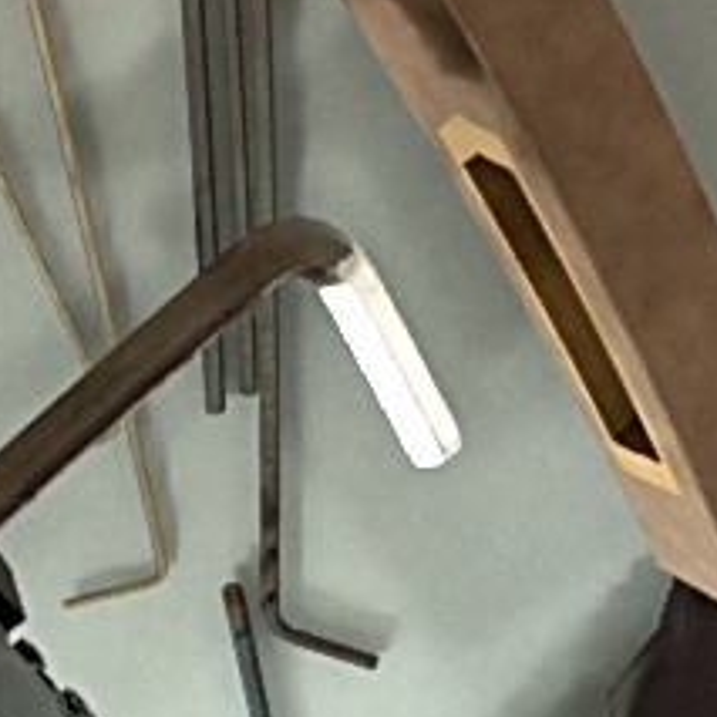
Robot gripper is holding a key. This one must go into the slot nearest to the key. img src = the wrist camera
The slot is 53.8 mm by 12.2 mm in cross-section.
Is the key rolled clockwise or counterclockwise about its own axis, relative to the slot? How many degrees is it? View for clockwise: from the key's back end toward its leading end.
Clockwise, 1°
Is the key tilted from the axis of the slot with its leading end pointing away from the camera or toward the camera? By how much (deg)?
Away, 4°
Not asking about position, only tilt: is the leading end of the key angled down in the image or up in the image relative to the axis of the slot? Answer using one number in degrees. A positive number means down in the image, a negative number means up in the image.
-2
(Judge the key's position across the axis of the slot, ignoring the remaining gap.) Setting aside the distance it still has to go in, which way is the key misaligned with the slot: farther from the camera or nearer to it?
Farther
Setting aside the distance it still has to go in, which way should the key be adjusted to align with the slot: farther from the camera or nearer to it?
Nearer
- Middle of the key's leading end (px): x=396, y=307
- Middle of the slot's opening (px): x=566, y=312
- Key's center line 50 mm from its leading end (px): x=156, y=527
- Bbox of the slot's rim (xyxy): [465, 152, 659, 463]
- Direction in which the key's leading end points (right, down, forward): [0.74, -0.67, 0.07]
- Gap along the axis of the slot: 12.1 mm
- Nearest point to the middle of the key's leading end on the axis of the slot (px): x=505, y=366
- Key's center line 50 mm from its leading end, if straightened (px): x=146, y=518
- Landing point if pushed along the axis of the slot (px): x=452, y=260
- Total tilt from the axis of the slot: 5°
